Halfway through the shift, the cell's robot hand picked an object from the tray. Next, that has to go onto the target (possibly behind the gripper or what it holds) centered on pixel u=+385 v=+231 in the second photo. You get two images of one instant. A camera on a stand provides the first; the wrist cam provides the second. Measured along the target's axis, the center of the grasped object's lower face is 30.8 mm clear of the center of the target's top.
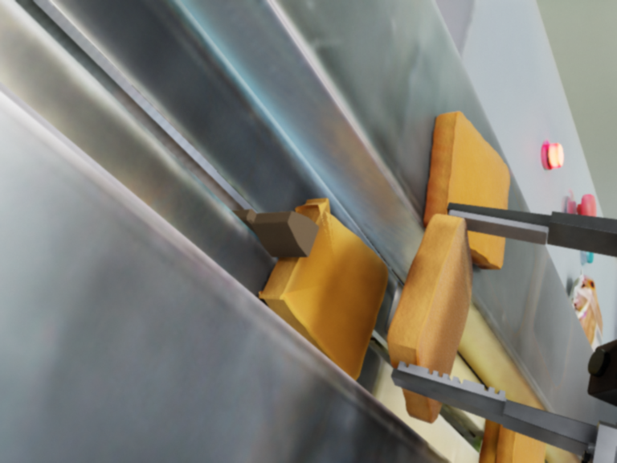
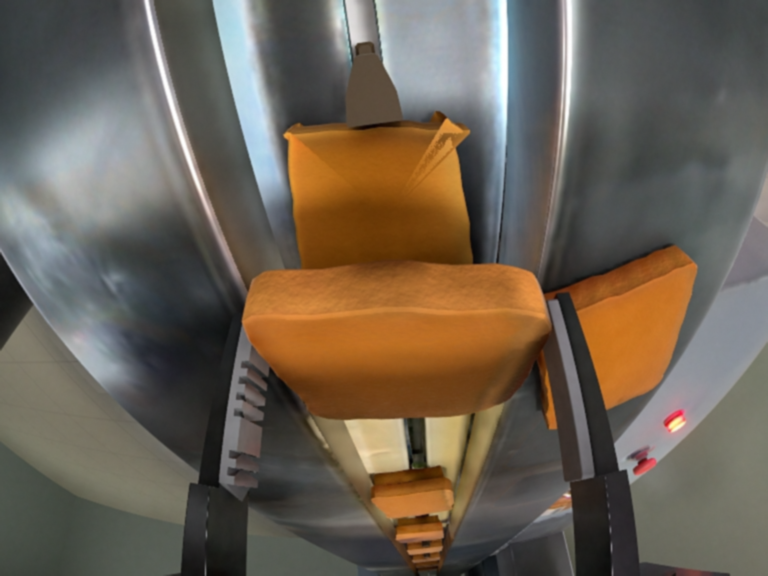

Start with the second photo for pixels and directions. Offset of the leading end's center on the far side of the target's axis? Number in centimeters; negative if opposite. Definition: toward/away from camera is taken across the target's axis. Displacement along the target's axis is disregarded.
2.63

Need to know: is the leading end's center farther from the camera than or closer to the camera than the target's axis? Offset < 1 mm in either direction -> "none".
Farther

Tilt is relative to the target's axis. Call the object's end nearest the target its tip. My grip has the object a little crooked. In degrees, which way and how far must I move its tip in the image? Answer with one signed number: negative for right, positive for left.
4°

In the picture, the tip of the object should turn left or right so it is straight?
left

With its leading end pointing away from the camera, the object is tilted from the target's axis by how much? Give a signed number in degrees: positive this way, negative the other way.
-16

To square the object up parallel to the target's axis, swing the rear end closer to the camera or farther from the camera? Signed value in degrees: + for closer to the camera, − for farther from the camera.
16
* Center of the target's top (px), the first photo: x=342, y=288
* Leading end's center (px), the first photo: x=422, y=312
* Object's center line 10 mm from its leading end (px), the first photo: x=443, y=317
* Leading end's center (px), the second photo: x=405, y=347
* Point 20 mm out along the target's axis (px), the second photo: x=388, y=264
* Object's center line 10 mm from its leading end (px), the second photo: x=406, y=376
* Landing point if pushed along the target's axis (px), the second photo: x=398, y=288
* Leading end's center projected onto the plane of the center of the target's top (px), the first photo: x=367, y=309

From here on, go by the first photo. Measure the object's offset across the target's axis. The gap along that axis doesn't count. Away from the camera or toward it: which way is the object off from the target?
away

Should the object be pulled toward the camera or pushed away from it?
pulled
